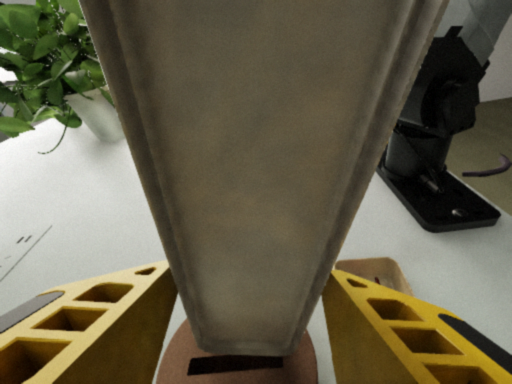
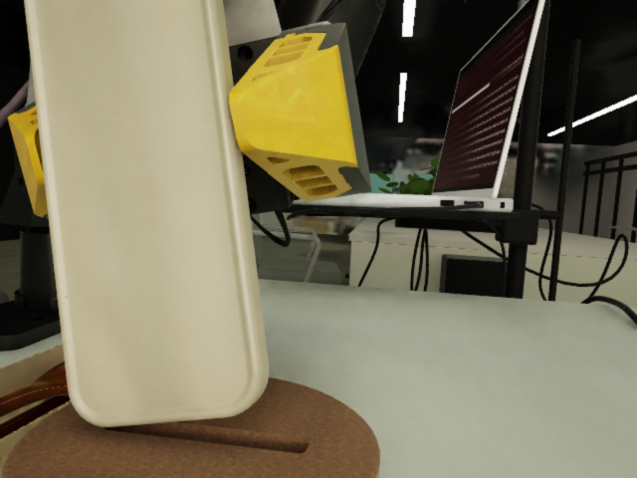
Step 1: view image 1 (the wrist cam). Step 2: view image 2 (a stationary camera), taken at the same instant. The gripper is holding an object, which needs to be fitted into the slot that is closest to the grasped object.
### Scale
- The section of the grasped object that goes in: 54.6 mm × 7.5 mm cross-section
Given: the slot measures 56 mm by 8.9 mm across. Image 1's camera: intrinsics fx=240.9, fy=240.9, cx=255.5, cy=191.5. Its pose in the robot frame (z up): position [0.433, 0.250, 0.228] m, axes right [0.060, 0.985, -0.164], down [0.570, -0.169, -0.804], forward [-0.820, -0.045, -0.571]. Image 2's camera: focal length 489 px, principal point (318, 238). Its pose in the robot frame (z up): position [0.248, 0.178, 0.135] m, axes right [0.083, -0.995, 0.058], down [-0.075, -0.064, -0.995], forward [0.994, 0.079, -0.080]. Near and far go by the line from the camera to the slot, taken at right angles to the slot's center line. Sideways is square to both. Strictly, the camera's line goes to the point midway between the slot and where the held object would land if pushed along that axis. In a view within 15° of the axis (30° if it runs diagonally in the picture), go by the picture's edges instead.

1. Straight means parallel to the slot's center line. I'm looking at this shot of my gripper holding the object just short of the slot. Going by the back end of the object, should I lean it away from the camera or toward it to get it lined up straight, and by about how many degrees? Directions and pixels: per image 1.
Away from the camera, 10°

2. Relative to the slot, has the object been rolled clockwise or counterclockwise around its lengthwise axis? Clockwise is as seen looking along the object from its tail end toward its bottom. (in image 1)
Clockwise

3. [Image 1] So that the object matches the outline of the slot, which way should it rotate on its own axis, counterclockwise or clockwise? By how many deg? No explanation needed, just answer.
Counterclockwise, 3°
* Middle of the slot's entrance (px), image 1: (234, 362)
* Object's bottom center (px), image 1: (247, 348)
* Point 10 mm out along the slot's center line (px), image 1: (230, 355)
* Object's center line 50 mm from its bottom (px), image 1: (249, 310)
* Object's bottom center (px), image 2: (170, 421)
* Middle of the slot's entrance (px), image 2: (206, 433)
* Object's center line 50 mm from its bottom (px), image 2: (148, 232)
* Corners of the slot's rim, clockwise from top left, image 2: (101, 429), (118, 415), (311, 437), (306, 454)
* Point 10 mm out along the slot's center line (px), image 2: (208, 397)
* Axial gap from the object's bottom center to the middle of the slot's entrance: 4.8 mm
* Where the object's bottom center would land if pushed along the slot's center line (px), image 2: (170, 438)
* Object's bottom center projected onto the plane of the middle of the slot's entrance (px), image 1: (248, 351)

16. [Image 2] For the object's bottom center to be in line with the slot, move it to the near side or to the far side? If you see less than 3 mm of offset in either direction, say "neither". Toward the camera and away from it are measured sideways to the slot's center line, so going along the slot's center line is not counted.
neither

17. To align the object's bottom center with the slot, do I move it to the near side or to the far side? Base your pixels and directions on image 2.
Far side
